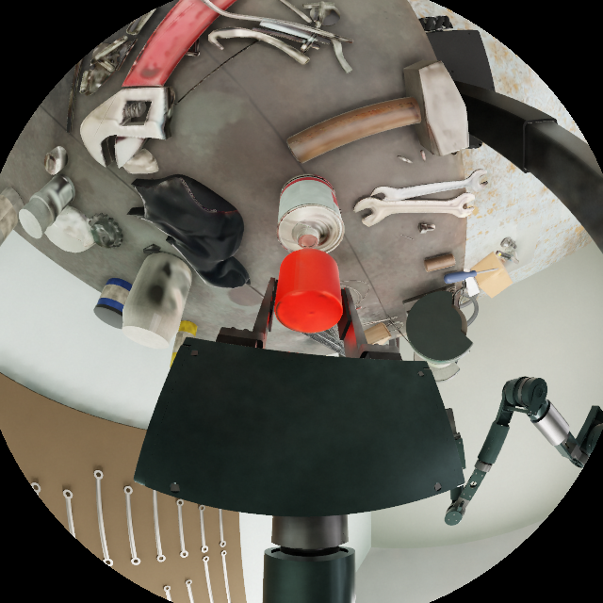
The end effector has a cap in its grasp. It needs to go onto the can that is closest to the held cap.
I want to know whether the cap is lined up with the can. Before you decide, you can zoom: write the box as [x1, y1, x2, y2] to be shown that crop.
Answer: [230, 220, 390, 380]
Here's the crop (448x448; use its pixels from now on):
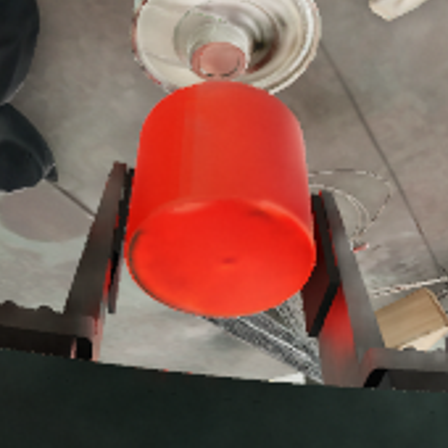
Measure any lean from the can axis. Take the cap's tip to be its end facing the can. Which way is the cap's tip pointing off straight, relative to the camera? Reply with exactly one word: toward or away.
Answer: away
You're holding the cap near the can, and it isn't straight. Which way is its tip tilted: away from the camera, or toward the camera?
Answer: away
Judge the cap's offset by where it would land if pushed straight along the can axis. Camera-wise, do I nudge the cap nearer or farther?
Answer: nearer
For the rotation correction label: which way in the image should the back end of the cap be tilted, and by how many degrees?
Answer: Right, 2.6°
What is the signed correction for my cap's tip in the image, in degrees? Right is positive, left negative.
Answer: -2.6°
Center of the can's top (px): [218, 62]
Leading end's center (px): [221, 148]
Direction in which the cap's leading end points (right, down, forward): [0.03, -0.74, 0.67]
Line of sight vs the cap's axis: 40.2 degrees
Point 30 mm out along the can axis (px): [222, 122]
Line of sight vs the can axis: 41.4 degrees
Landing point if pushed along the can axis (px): [217, 87]
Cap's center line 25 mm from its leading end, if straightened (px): [224, 208]
